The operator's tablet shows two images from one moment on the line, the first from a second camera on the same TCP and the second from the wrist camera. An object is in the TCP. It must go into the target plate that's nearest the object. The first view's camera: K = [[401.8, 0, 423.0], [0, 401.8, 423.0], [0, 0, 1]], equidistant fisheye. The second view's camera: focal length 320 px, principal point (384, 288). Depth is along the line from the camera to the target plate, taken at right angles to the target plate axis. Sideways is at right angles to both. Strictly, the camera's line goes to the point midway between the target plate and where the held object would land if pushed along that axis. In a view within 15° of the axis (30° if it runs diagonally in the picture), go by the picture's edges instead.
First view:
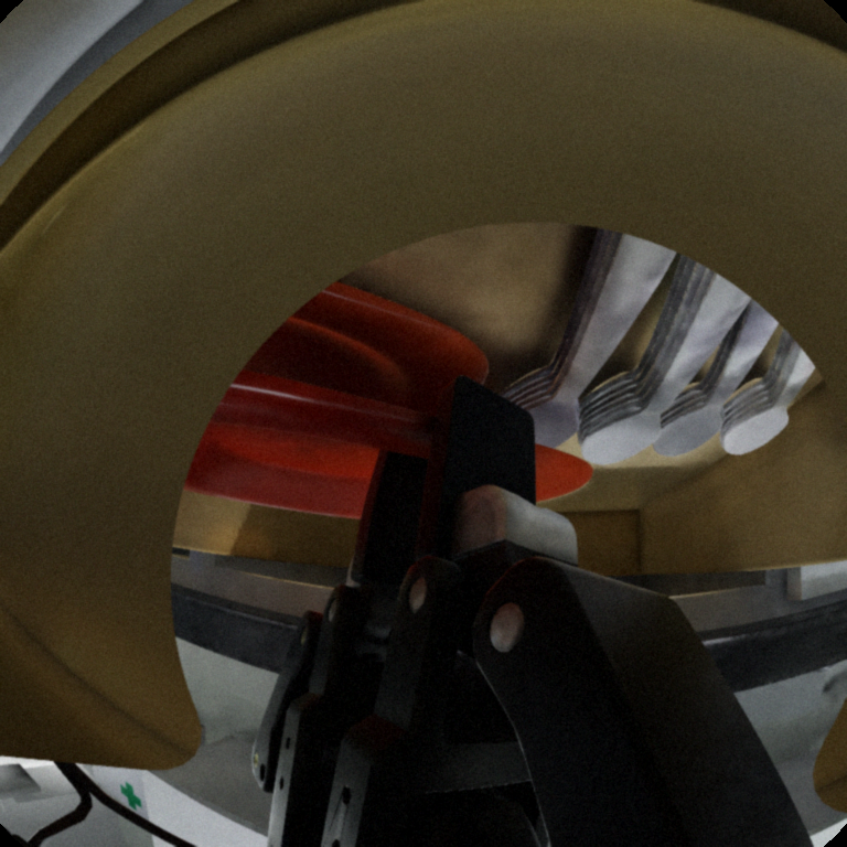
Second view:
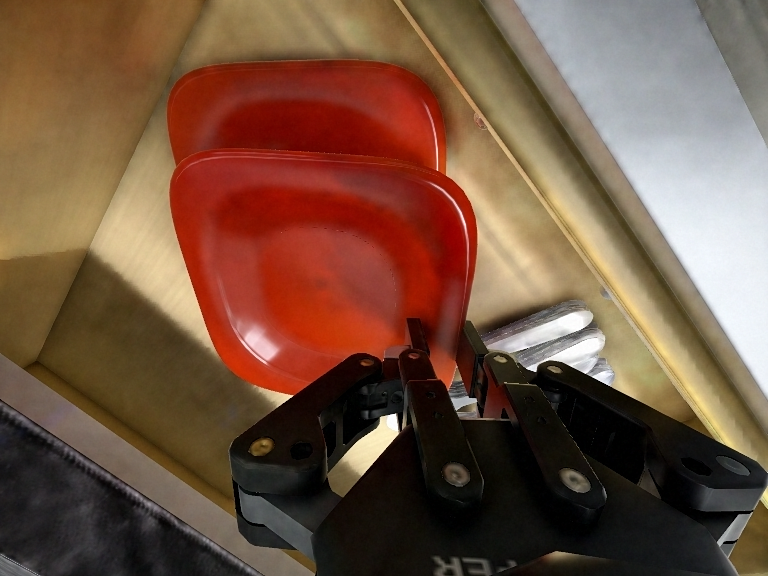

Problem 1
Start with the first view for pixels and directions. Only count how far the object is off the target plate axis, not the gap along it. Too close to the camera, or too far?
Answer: Too close.
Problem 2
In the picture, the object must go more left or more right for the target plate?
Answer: More left
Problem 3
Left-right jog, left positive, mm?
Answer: 33 mm
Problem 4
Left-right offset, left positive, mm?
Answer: -33 mm
